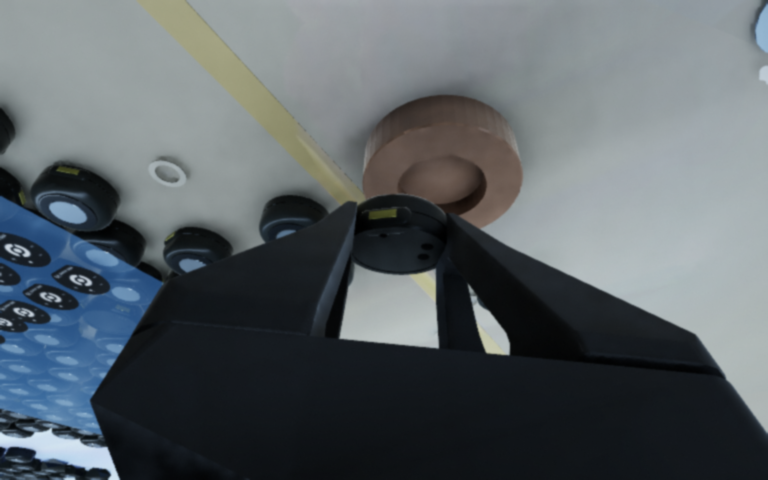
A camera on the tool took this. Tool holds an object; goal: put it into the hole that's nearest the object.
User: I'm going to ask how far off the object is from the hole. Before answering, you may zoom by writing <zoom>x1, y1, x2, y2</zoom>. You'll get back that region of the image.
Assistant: <zoom>220, 0, 530, 310</zoom>
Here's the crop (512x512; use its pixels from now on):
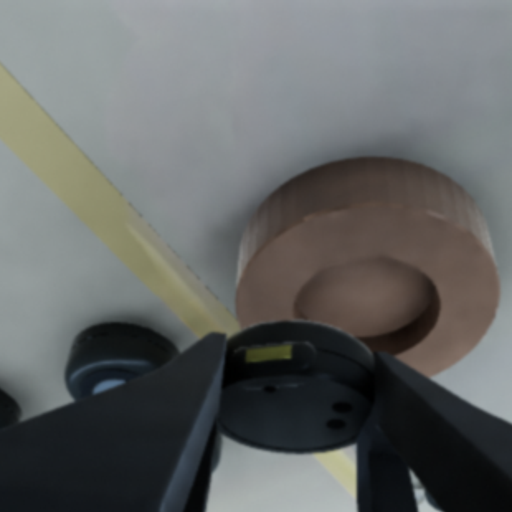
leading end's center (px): [295, 354]
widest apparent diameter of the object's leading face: 147 px
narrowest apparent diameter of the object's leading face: 78 px
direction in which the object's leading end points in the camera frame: [0.06, -0.87, 0.48]
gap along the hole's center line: 2.6 cm
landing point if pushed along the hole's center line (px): [296, 257]
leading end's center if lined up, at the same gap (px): [372, 407]
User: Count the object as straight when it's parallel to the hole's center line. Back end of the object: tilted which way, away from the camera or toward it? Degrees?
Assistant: Away from the camera, 9°
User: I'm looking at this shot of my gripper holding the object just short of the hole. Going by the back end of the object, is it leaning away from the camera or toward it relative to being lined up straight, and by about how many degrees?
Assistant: Away from the camera, 9°
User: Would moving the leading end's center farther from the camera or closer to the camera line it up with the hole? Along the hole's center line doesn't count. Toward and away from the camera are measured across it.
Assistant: farther
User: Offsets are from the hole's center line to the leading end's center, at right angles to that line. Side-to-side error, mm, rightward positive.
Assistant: -14 mm
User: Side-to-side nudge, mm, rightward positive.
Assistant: 14 mm
